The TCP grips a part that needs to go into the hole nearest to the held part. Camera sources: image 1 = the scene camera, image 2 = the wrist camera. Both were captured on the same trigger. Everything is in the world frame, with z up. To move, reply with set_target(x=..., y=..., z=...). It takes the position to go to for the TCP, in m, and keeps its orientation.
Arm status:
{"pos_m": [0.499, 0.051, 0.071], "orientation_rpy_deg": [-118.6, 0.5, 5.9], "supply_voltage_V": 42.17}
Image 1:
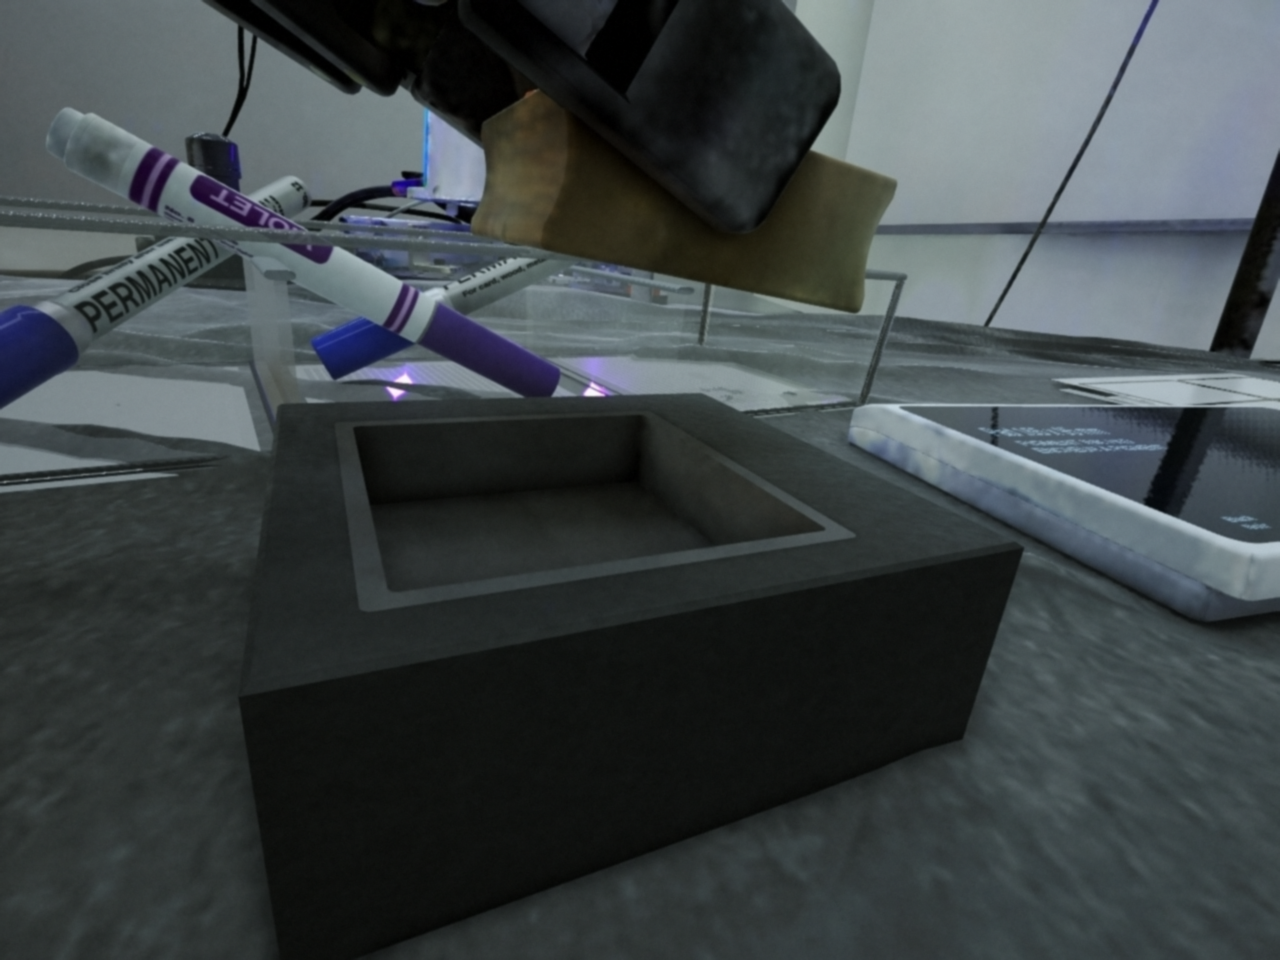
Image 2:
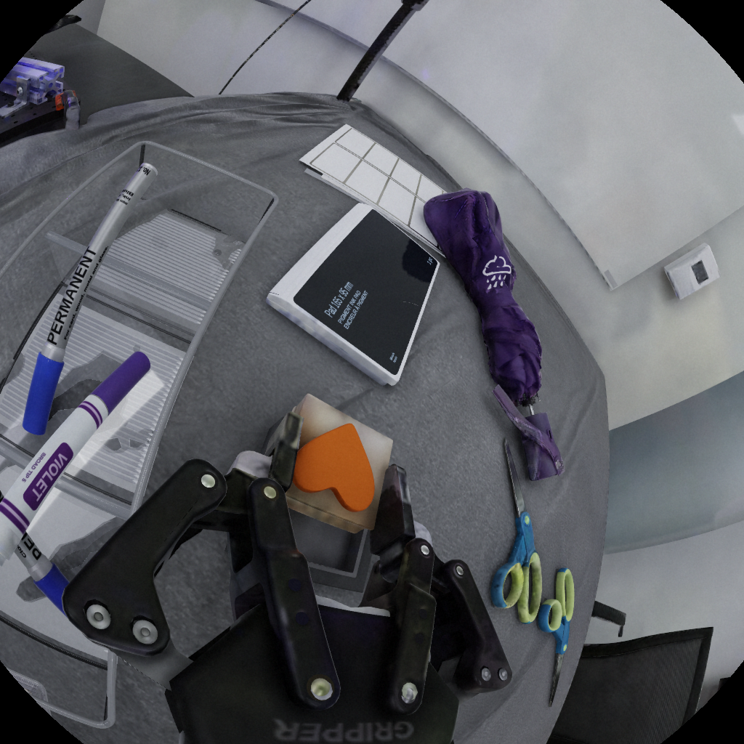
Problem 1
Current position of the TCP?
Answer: [0.499, 0.051, 0.071]
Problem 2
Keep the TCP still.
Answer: set_target(x=0.499, y=0.051, z=0.071)
